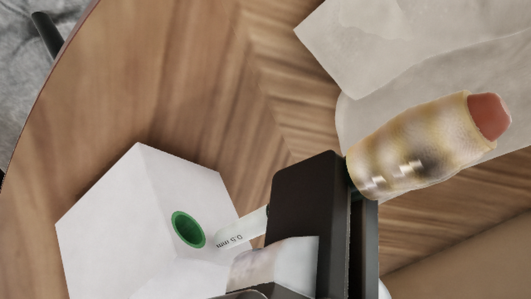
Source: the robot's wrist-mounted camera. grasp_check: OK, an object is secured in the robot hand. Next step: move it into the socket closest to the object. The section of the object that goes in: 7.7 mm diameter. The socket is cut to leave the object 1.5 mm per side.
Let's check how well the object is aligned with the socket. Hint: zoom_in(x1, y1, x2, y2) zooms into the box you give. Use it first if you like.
zoom_in(150, 149, 300, 299)
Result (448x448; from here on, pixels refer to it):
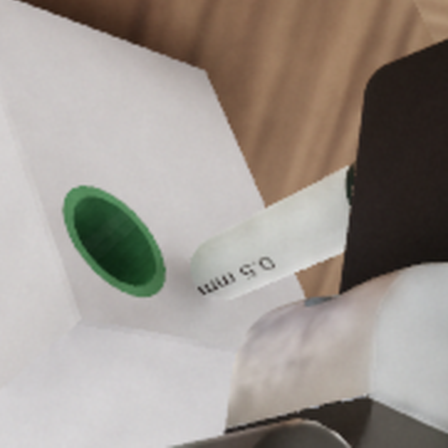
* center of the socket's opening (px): [115, 240]
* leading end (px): [206, 275]
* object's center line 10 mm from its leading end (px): [274, 243]
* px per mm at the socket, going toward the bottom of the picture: 10.2
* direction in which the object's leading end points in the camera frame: [-0.71, 0.41, 0.57]
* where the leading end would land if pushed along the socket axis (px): [195, 284]
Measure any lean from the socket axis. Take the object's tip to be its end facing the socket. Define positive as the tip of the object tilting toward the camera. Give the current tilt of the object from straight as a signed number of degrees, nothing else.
-16
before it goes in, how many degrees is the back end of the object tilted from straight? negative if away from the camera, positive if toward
+16°
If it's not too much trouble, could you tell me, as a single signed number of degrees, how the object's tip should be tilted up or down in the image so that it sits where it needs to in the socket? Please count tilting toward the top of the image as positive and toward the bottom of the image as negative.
-11°
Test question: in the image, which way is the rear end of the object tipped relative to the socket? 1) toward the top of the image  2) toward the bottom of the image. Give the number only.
2
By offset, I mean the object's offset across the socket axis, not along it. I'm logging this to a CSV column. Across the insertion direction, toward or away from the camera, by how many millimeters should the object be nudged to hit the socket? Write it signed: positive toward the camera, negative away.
7
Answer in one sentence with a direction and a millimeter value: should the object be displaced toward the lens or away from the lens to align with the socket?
It should be displaced 7 mm toward the lens.
